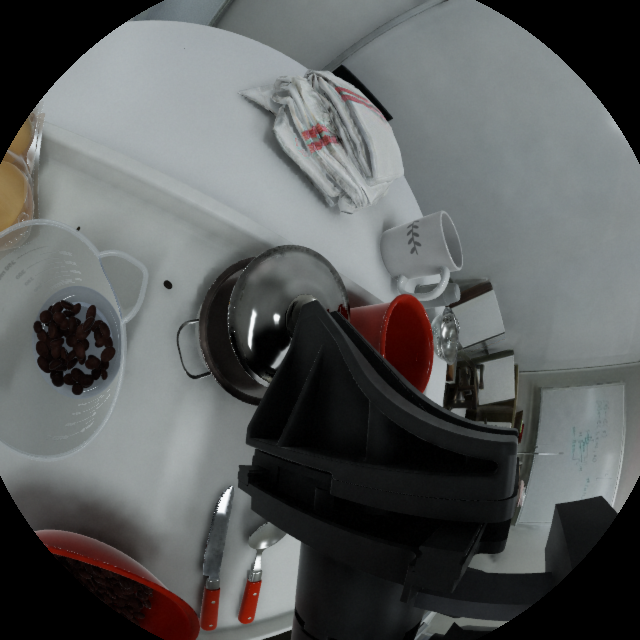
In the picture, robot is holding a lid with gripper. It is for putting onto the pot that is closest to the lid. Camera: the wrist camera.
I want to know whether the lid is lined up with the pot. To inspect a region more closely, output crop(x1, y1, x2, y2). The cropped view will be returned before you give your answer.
crop(110, 210, 420, 520)
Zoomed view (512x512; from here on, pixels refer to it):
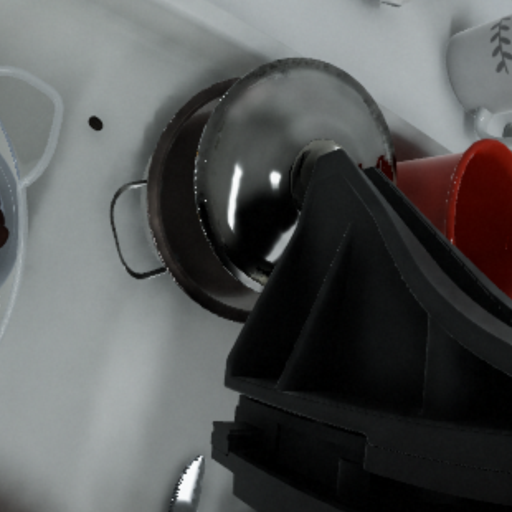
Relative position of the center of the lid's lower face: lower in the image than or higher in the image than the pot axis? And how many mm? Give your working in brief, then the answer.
Leading end at (311, 180), pot at (271, 198)
Gap along the axis ≈ 14.9 mm
Pushed straight on, it lands at (290, 183)
Its miss has a component of 12.7 px toward the top of the picture
Scale that way ≈ 2.53 px/mm
Offset = 12.7 / 2.53 = 5.0 mm
=> 5.0 mm higher
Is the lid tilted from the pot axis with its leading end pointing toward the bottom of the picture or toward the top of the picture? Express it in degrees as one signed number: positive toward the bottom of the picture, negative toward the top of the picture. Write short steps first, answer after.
Leading end at (311, 180)
10 mm back along its center line: (328, 180)
If it were straight, that would be at (328, 177)
The difference has a component of 3.3 px toward the bottom of the picture
At about 2.82 px/mm, that's 3.3 / 2.82 = 1.2 mm
Its rear end leans asin(1.2 / 10) = 7° that way, so its leading end points toward the top of the picture
=> -7
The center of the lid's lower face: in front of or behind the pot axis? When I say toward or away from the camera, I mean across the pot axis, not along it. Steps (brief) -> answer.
Leading end at (311, 180), pot at (271, 198)
Gap along the axis ≈ 14.9 mm
Pushed straight on, it lands at (290, 183)
Its miss has a component of 20.8 px away from the viewer
Scale that way ≈ 2.13 px/mm
Offset = 20.8 / 2.13 = 9.8 mm
=> Behind
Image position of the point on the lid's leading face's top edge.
(305, 58)
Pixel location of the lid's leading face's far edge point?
(395, 170)
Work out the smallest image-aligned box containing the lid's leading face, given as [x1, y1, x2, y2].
[193, 58, 395, 300]
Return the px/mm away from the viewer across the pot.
2.2
